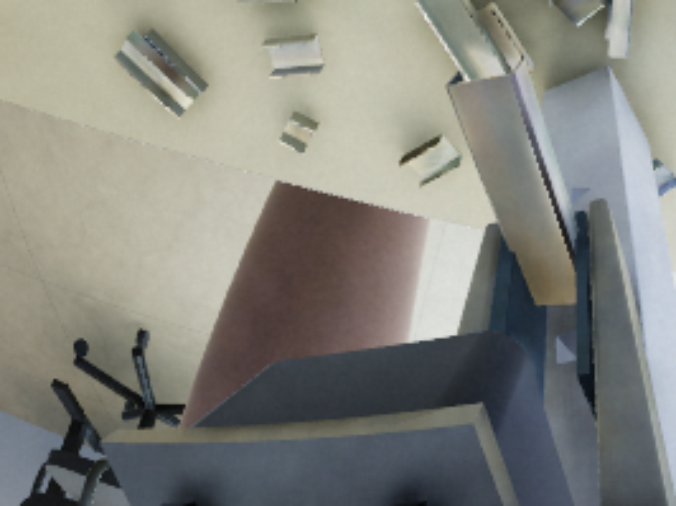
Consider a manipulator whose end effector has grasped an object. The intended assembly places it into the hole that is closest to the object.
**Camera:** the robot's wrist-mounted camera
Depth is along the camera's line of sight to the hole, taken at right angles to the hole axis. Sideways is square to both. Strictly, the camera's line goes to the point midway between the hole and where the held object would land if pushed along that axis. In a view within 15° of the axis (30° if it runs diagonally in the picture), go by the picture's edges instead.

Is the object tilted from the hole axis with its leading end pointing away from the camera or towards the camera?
Towards

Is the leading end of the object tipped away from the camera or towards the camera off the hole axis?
Towards
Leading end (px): (562, 293)

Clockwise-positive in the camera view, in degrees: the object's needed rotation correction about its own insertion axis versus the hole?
-10°
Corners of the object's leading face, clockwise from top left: (537, 285), (595, 281), (590, 302), (530, 305)
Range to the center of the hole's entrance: 14.1 cm

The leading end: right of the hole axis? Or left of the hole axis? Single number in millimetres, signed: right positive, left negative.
3

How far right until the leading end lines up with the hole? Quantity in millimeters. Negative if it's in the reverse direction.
-3
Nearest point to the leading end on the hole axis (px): (551, 300)
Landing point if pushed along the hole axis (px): (596, 335)

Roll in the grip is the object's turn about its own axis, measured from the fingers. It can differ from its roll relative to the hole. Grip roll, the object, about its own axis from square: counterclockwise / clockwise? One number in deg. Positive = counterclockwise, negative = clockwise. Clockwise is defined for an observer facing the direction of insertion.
-12
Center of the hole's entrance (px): (585, 341)
